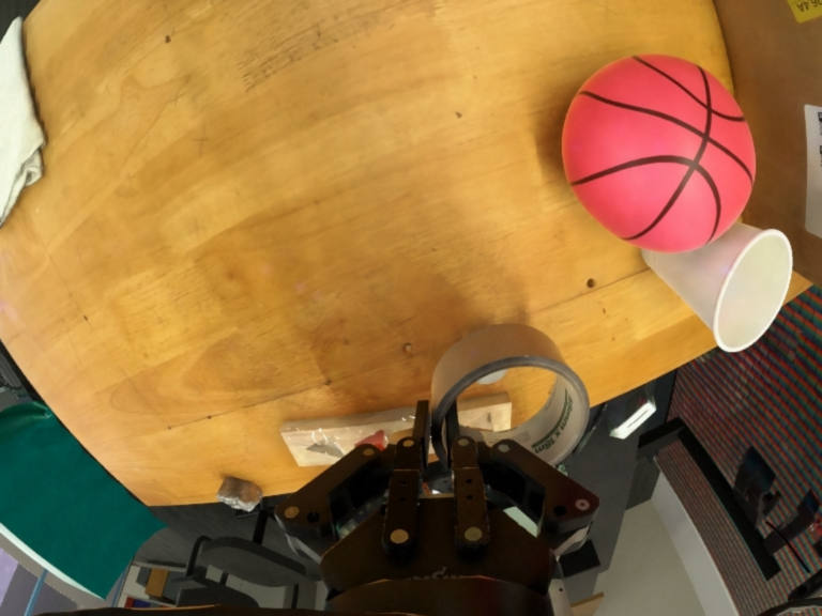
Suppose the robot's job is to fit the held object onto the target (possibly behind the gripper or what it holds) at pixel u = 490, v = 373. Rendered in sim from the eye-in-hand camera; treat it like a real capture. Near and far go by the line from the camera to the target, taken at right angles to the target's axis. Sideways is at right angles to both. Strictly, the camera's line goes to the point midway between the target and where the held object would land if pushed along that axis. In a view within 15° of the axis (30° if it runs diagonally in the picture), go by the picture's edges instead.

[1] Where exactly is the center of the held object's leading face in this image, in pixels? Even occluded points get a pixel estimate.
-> (500, 386)
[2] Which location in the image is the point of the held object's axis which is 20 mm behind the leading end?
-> (505, 402)
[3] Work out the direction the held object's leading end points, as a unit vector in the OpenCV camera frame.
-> [0.04, -0.32, 0.95]
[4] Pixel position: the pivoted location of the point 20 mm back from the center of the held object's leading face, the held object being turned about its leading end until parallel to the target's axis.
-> (507, 406)
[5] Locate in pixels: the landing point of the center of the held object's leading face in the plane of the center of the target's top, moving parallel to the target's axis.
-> (492, 366)
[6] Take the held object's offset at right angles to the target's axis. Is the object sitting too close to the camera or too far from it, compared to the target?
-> Too close
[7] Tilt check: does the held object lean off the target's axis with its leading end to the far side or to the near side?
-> Far side
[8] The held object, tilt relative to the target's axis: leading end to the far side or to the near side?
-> Far side
